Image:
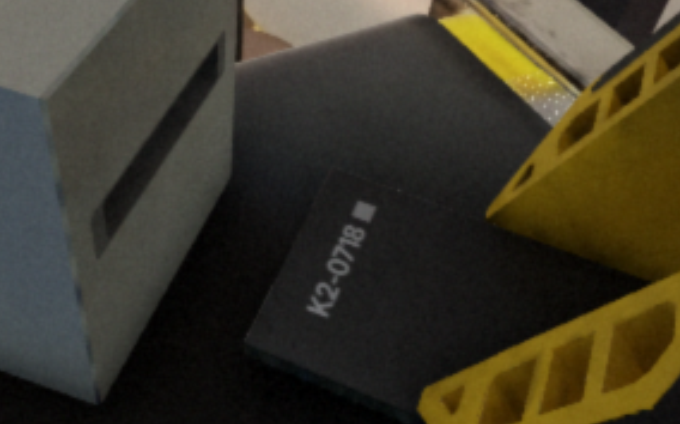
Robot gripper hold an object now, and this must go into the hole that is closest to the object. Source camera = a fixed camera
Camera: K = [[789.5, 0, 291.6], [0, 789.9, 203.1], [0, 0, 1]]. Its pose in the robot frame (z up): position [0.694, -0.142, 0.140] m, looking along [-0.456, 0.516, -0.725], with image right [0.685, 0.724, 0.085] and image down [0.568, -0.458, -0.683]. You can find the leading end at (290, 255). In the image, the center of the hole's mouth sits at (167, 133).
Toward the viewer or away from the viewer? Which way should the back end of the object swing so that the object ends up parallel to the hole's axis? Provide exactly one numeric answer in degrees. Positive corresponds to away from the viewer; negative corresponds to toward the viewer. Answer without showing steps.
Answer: 3
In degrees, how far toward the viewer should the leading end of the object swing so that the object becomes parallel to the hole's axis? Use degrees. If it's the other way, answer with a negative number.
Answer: 3
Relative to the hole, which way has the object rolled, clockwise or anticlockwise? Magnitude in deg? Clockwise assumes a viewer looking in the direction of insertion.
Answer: 13 degrees anticlockwise
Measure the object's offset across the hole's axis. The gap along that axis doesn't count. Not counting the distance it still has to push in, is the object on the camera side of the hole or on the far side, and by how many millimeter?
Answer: On the far side, 23.3 mm.
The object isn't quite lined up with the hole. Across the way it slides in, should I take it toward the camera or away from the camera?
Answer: toward
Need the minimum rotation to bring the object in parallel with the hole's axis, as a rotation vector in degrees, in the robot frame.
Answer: [0, 0, 5]
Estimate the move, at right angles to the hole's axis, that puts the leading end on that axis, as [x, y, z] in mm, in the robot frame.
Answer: [1.9, -3.5, 27.7]
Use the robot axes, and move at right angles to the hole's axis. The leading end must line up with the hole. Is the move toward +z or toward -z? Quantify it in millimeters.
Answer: 27.7 mm +z
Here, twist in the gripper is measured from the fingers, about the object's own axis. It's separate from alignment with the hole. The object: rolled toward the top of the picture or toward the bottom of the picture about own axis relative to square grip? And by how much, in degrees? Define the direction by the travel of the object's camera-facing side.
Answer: 13 degrees down
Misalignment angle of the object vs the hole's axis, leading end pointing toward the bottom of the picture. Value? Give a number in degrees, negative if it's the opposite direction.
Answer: -4
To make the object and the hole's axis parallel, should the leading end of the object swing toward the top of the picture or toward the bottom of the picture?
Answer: down
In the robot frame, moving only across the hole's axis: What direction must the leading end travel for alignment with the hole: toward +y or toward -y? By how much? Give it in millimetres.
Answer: 3.5 mm -y
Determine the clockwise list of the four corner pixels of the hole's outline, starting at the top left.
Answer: (217, 41), (217, 79), (107, 242), (102, 203)
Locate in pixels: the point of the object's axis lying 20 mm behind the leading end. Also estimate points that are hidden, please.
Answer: (381, 291)
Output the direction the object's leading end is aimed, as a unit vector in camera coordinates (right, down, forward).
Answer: [-0.91, -0.34, 0.22]
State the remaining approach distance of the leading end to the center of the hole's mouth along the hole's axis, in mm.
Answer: 24.7 mm
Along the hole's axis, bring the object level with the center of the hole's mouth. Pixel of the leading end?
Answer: (179, 220)
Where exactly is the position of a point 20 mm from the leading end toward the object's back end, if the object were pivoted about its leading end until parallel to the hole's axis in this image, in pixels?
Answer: (384, 284)
